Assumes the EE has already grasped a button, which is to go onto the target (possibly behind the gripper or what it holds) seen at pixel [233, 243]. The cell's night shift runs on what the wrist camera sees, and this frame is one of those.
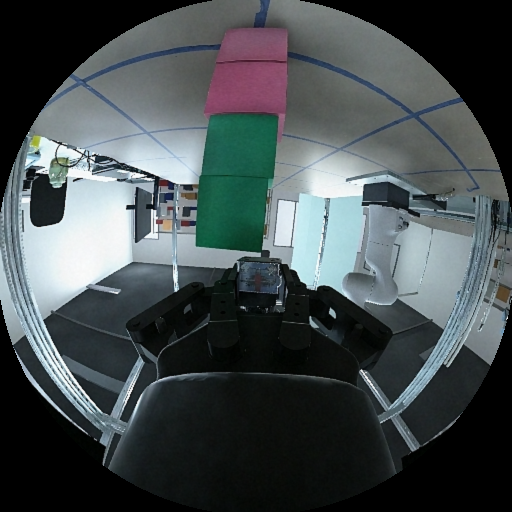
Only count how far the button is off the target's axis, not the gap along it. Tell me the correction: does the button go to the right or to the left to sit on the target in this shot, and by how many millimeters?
To the left, 22.8 millimeters
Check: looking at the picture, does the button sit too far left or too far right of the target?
Too far right
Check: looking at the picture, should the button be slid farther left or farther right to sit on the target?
Farther left
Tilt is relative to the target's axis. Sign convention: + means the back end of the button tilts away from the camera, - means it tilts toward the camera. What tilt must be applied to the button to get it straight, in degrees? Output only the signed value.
+7
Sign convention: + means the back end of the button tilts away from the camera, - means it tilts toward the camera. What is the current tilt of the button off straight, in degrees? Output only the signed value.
-7
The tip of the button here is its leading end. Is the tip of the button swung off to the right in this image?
No.
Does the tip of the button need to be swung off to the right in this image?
Yes.
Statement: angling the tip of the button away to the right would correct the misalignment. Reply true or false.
true
